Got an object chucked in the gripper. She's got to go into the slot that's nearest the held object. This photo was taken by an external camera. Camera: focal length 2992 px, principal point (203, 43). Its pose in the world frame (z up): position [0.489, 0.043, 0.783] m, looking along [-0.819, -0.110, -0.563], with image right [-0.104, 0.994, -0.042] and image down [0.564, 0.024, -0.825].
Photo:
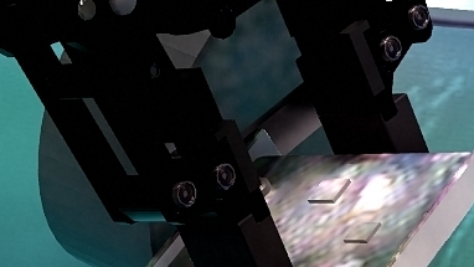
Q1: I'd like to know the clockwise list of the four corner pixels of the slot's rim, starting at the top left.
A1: (195, 168), (338, 53), (339, 110), (198, 226)
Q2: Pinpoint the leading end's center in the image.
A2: (210, 222)
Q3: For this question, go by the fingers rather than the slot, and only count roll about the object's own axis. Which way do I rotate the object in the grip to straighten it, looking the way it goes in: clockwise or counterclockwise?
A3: clockwise
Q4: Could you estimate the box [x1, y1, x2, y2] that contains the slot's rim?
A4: [195, 53, 339, 226]
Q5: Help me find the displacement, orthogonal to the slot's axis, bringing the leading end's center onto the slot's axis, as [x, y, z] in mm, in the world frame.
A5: [-21.5, 13.3, 3.8]
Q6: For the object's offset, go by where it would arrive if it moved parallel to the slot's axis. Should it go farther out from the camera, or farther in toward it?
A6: Farther out from the camera, 16 mm.
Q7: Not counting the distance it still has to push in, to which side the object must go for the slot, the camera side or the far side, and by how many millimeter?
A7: To the far side, 16 mm.
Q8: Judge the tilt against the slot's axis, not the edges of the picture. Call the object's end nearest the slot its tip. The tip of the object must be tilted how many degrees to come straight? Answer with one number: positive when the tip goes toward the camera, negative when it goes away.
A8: +20°
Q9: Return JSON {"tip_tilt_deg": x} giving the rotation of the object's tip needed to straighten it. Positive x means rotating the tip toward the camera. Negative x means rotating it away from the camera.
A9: {"tip_tilt_deg": 20}
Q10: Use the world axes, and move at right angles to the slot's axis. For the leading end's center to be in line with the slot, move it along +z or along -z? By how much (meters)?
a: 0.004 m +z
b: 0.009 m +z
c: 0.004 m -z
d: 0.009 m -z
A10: a
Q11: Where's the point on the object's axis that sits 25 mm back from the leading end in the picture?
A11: (297, 223)
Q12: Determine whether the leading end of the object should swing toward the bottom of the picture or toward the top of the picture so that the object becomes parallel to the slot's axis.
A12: Up
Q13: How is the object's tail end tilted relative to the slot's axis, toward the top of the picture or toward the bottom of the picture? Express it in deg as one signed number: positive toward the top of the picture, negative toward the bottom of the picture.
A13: 16
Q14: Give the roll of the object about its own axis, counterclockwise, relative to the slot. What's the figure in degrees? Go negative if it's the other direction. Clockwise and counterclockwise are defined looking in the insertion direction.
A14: 13
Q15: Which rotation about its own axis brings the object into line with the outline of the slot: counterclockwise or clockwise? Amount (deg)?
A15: Clockwise, 13°
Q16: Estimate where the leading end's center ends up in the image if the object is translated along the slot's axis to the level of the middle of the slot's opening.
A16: (195, 215)
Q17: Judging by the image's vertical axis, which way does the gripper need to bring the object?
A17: Up
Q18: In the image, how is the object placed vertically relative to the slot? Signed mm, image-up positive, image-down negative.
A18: -20 mm
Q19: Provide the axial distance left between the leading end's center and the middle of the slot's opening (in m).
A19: 0.004 m
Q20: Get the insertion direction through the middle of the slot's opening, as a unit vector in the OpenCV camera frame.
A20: [-0.79, -0.32, 0.52]
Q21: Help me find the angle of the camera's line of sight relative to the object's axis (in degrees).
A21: 42°
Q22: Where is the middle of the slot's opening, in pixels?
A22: (269, 138)
